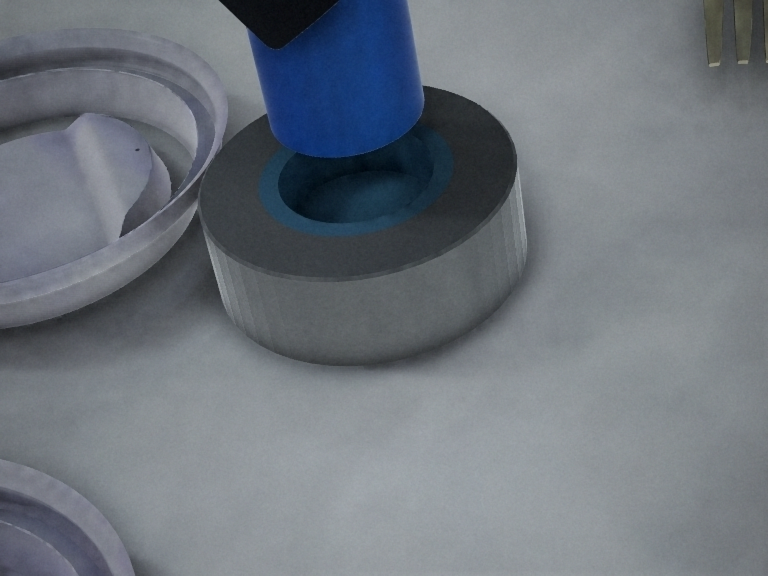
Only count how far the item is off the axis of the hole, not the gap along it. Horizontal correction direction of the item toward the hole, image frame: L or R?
L

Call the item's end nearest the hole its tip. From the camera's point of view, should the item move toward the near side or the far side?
Toward the near side.
